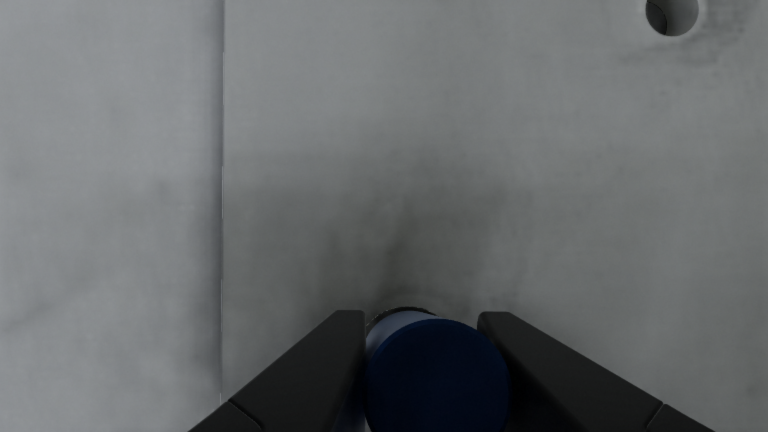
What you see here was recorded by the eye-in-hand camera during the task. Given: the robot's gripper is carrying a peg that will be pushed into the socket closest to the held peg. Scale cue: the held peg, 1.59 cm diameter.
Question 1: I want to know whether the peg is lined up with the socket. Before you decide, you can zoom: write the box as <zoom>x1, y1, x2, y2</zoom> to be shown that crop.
<zoom>270, 192, 510, 432</zoom>
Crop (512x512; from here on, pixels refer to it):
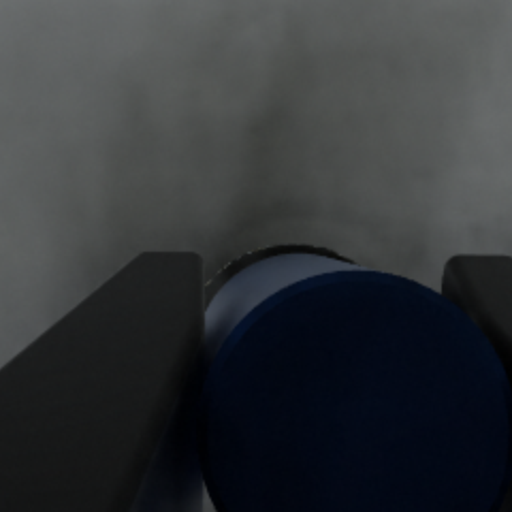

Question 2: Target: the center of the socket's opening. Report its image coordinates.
(292, 354)

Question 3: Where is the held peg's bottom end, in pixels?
(298, 356)

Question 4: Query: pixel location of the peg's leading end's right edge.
(400, 356)

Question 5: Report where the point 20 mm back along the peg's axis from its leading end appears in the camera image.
(316, 380)

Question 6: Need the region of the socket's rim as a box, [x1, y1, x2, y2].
[183, 245, 401, 463]

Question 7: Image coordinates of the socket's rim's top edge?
(292, 244)

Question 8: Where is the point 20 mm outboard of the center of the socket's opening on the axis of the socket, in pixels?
(314, 414)

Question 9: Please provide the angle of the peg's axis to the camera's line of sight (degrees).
6

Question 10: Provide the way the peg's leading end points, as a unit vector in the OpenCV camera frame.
[-0.03, 0.10, 0.99]

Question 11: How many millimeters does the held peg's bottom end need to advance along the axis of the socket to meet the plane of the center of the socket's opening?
Unclear when looking along the axis: about 0 to 5 mm. A look from the side would settle it.

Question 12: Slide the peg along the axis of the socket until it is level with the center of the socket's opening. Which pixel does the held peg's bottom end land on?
(296, 351)

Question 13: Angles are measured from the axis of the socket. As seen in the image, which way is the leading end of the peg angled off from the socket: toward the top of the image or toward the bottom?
bottom

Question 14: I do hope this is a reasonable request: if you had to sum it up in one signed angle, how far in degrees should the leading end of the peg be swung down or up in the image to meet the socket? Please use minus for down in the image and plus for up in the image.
+7°

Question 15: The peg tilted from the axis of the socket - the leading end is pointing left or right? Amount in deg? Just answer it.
1° right

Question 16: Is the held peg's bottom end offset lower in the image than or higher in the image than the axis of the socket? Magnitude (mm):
0.2 mm higher

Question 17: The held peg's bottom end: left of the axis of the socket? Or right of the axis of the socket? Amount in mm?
0.3 mm right

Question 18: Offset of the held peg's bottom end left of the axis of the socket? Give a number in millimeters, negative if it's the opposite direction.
-0.3
